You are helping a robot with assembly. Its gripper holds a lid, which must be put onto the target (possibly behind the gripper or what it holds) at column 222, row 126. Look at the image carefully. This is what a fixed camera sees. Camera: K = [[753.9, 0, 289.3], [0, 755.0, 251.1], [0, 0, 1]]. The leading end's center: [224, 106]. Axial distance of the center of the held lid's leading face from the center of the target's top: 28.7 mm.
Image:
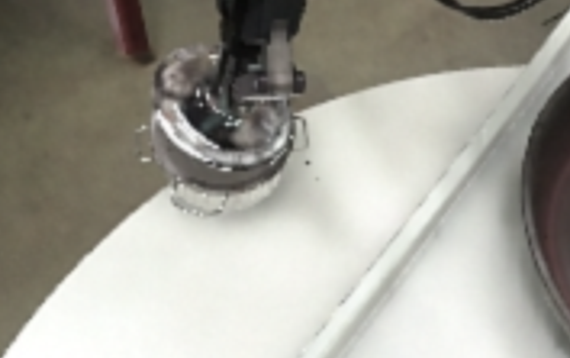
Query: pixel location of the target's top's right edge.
[295, 123]
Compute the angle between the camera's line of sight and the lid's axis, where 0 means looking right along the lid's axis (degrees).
41°
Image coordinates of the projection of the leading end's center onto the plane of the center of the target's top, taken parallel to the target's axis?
[225, 131]
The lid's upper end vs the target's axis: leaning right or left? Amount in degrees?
Right, 21°
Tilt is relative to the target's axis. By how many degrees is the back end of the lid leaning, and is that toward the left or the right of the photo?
21°, toward the right.
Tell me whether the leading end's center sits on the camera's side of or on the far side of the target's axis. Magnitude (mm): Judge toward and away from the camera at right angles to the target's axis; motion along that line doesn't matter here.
Can't tell exactly from this view: somewhere between 7.0 mm to the camera's side and 4.0 mm to the far side. I'd look again from closer, or from another side.
